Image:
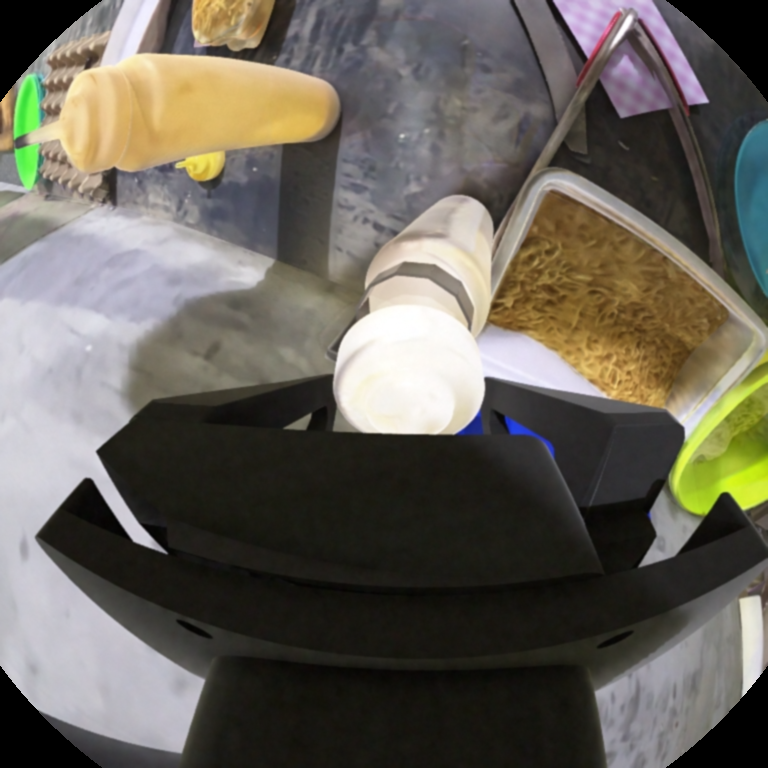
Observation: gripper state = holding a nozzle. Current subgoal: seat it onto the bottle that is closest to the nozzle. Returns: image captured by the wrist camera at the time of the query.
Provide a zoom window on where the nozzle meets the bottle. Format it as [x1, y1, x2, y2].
[290, 210, 550, 470]
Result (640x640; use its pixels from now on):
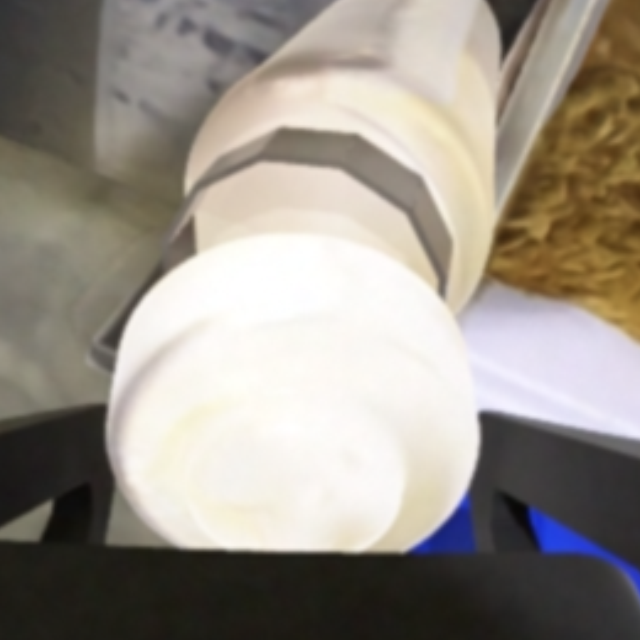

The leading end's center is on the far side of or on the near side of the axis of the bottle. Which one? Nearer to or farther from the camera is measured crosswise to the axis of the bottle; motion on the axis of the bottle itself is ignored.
far side

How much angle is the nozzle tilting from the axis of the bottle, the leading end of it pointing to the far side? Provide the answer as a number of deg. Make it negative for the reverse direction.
-1.8

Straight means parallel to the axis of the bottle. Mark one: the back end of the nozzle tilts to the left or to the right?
right

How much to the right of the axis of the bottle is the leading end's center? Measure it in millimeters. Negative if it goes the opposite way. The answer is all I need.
5.4

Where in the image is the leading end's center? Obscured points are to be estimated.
(294, 385)

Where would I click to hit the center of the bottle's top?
(298, 292)

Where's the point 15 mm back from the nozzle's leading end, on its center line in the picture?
(294, 460)

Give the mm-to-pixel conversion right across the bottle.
5.9

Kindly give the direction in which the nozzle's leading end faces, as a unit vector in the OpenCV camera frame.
[0.05, -0.73, 0.68]

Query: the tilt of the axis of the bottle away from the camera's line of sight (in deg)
33.3°

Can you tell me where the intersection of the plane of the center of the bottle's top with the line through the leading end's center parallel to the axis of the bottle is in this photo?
(321, 320)
